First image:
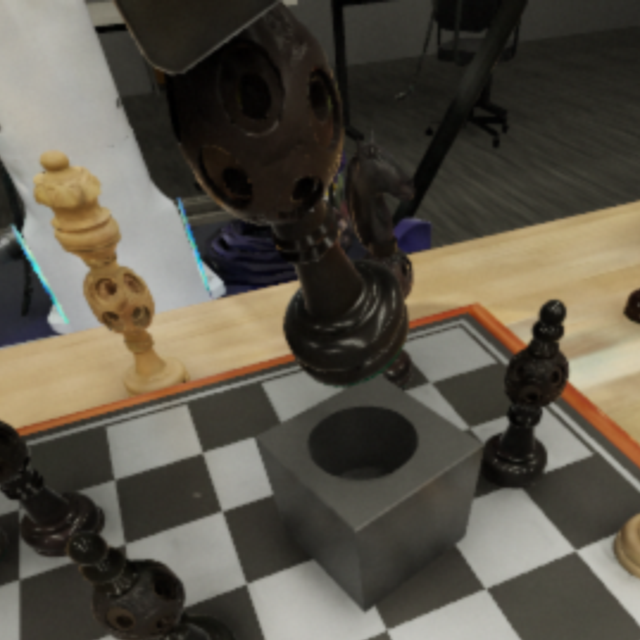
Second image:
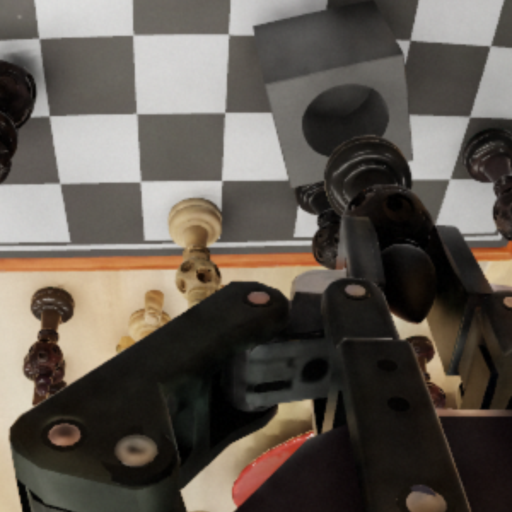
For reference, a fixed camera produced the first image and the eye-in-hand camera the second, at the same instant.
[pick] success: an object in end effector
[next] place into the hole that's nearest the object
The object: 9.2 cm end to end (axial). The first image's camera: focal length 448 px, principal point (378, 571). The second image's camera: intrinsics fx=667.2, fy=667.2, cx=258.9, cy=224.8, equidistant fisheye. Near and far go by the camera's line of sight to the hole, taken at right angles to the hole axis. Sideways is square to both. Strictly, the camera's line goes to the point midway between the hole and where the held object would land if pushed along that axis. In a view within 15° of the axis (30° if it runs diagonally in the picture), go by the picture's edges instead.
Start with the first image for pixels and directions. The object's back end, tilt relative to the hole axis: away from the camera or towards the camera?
Towards
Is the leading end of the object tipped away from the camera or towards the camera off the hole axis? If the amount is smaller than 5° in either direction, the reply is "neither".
Away
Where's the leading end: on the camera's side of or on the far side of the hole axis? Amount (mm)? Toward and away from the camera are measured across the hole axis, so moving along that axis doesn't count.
0 mm
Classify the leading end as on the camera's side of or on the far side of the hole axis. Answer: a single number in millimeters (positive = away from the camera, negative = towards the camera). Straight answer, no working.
0
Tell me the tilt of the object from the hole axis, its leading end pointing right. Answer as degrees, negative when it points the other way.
15
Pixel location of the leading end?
(353, 341)
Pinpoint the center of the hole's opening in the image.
(362, 440)
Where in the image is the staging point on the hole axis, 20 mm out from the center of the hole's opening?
(358, 382)
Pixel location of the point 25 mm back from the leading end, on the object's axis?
(313, 245)
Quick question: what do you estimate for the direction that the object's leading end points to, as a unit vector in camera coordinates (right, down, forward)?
[0.26, 0.30, 0.92]
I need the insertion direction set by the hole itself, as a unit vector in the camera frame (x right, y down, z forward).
[0.03, 0.55, 0.84]
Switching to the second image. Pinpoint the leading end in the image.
(365, 175)
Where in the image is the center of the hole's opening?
(346, 122)
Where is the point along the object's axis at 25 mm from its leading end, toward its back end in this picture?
(375, 204)
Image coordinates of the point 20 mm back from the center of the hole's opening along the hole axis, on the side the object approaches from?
(357, 155)
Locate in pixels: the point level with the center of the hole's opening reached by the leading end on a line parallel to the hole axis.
(346, 121)
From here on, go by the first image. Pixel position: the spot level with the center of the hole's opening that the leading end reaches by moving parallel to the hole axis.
(361, 440)
